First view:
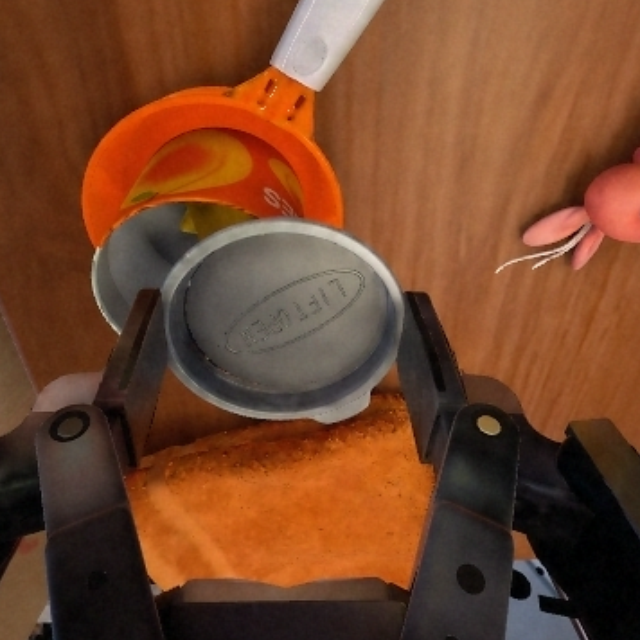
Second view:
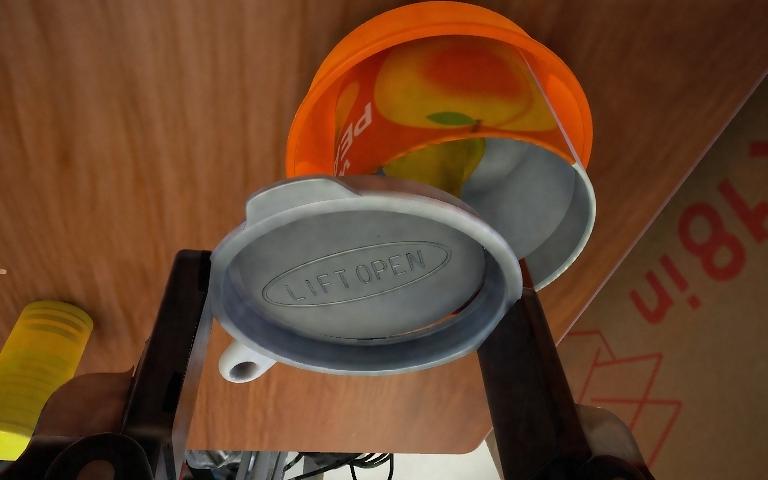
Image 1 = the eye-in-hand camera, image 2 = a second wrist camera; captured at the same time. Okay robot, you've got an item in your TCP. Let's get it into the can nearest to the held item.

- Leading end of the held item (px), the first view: (283, 310)
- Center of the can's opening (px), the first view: (201, 292)
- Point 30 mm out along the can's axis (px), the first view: (184, 367)
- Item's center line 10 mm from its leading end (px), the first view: (282, 333)
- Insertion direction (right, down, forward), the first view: [-0.03, -0.53, 0.85]
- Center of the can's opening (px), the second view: (462, 240)
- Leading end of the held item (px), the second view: (364, 272)
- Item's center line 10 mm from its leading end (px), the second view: (364, 310)
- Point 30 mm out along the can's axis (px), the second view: (486, 345)
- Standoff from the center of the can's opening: 0.011 m
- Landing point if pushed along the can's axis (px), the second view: (363, 236)
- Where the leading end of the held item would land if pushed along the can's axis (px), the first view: (283, 285)
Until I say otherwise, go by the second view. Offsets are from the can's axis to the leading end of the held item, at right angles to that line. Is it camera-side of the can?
Yes.
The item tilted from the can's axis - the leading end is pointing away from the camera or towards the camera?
Towards
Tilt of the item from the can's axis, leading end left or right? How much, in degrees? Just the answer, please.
Right, 1.4°
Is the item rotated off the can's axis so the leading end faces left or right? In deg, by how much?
Right, 1.4°
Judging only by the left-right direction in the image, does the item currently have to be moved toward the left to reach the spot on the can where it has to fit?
No
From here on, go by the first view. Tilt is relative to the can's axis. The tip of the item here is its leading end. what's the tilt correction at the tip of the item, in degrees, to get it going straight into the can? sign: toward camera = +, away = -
+3.7°
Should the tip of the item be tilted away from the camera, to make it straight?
No
